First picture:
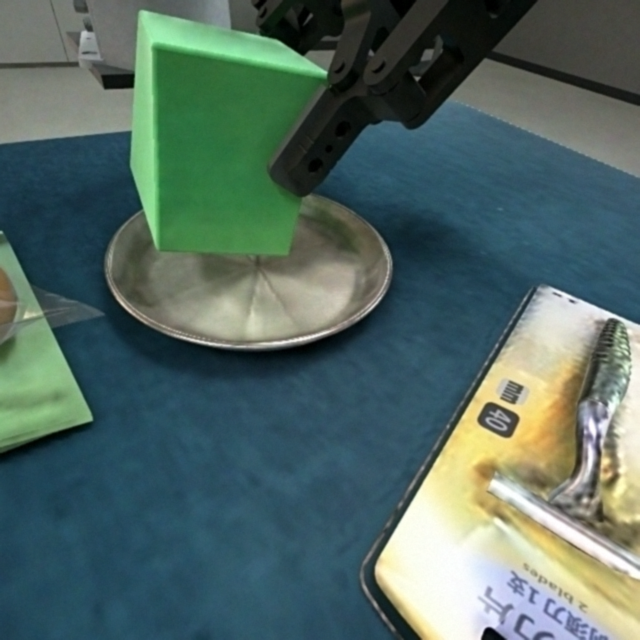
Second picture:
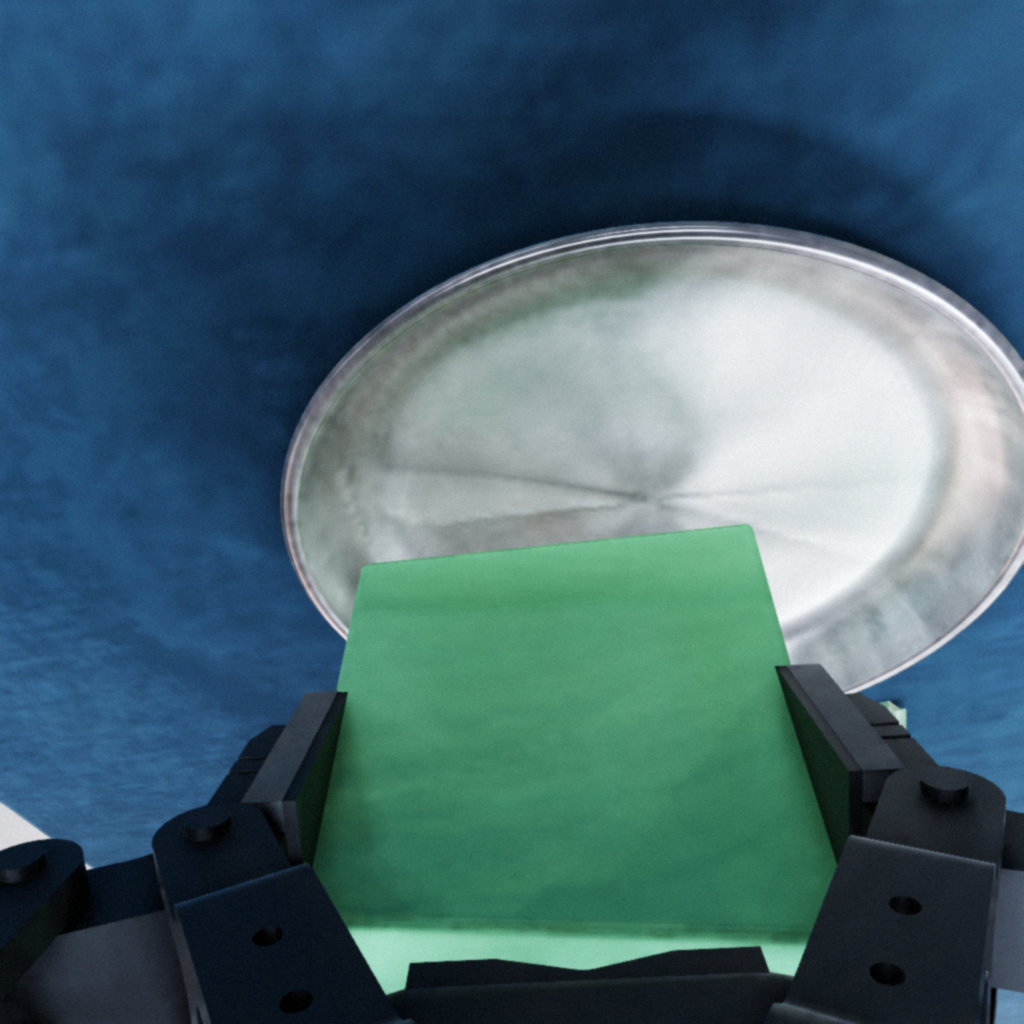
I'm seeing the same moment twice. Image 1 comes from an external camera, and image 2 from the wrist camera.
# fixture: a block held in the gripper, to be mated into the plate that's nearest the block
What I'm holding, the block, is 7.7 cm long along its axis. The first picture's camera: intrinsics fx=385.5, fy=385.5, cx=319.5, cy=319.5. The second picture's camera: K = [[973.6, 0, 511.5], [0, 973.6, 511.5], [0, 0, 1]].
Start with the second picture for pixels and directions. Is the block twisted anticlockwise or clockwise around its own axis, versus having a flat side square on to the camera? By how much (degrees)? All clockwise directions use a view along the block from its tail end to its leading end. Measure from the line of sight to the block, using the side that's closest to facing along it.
1° clockwise

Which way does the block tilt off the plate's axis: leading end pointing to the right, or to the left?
Left

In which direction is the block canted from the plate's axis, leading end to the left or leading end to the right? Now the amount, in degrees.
4° left

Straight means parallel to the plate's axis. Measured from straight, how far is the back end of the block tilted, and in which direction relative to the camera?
14°, toward the camera

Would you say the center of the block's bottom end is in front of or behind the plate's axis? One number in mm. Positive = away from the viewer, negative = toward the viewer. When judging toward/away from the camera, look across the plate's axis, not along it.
18.3

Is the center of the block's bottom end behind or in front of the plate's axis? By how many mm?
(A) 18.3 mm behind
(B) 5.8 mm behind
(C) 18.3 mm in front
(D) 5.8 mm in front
A

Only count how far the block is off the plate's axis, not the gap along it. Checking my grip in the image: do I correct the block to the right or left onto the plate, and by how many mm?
Right, 18.0 mm

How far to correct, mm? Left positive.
-18.0 mm

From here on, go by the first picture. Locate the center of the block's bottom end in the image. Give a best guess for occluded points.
(207, 211)

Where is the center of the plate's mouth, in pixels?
(256, 245)

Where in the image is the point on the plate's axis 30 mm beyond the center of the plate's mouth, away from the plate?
(255, 189)

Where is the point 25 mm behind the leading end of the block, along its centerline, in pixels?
(217, 162)

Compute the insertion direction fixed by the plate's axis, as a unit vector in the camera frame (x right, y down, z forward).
[-0.11, 0.71, 0.70]

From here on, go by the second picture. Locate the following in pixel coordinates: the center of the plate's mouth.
(651, 552)

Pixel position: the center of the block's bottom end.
(564, 665)

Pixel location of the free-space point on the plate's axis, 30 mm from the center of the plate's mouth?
(665, 689)

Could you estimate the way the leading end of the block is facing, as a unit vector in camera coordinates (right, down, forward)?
[-0.04, -0.55, 0.84]

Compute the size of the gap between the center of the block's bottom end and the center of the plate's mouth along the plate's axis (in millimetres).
12.4

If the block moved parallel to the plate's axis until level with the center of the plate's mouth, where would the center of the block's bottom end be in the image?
(562, 614)

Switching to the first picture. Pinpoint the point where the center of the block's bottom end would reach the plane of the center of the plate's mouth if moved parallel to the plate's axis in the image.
(210, 232)

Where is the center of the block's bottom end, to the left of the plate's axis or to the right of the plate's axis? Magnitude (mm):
22.6 mm left
